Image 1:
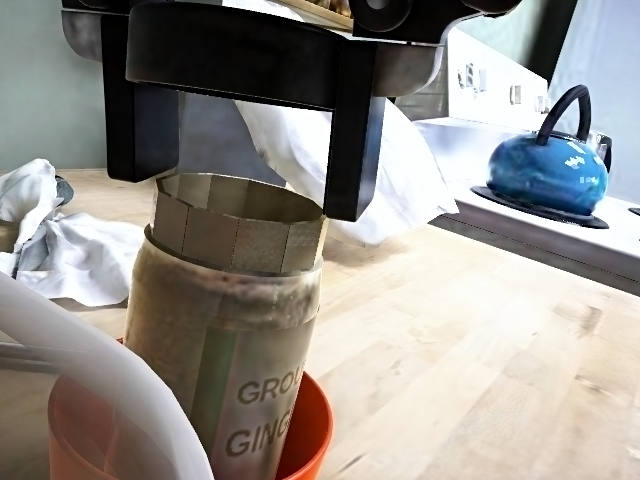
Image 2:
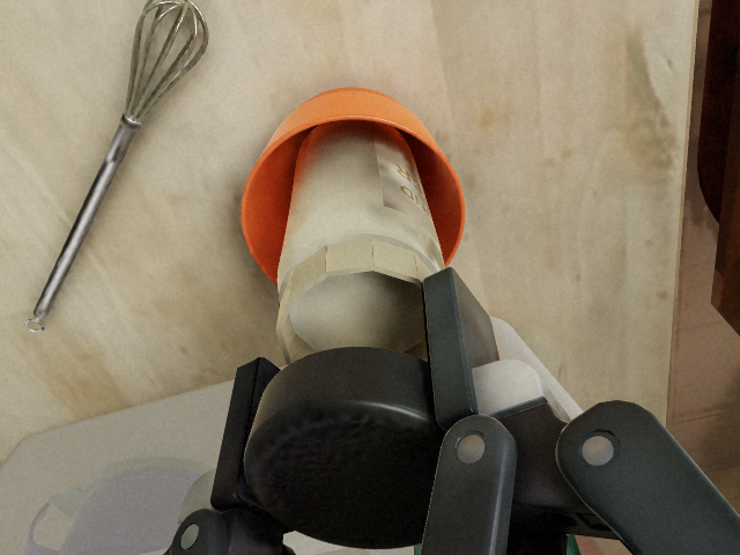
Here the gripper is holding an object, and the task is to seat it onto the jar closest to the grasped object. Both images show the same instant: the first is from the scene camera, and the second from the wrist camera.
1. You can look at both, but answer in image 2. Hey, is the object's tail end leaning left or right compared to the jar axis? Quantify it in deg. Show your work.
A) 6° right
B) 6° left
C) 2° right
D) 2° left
Leading end at (367, 426)
10 mm back along its center line: (364, 464)
If it were straight, that would be at (369, 464)
The difference has a component of 5.2 px left
At about 4.83 px/mm, that's 5.2 / 4.83 = 1.1 mm
Its tail end leans asin(1.1 / 10) = 6° that way, so its leading end points right
Answer: B

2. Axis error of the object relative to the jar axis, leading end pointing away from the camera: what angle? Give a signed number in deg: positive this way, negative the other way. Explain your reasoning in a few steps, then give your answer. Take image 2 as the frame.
If it were straight, the object would be seen about 51° from end-on
It's seen about 51° from end-on
Its tail end leans 51 - 51 = 0°
Answer: 0

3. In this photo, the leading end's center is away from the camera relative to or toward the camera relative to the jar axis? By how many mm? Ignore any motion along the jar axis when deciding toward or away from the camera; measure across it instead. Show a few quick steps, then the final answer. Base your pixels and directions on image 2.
Image 2: leading end at (367, 426), jar at (363, 337)
Image 1: leading end at (239, 100), jar at (244, 195)
Let g be the gap along the axis, d the offset away from image 2's camera, and s the offset to the right in image 2
s ≈ 0.1 mm
In image 2 it looks 19.6 mm out along the axis: 0.66 g + 0.75 d = 19.6
In image 1 it looks 20.9 mm out along the axis: 0.97 g - 0.14 d - 0.19 s = 20.9
Solving: g = 22.5 mm, d = 6.3 mm
Answer: away, 6.3 mm

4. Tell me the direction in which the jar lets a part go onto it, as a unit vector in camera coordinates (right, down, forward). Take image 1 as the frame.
[-0.21, 0.94, 0.28]

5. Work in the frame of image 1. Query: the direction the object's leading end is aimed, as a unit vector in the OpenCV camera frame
[-0.13, 0.97, 0.22]

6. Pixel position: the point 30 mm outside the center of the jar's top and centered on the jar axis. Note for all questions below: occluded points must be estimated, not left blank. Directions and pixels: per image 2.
(367, 435)

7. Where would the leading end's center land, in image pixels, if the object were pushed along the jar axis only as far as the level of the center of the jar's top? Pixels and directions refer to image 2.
(365, 355)

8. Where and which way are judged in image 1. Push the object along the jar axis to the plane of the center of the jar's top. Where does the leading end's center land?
(223, 195)

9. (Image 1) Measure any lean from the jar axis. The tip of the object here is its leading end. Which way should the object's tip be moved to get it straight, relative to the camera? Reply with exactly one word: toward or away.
away

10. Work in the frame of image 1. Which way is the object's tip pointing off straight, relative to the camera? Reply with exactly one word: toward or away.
toward
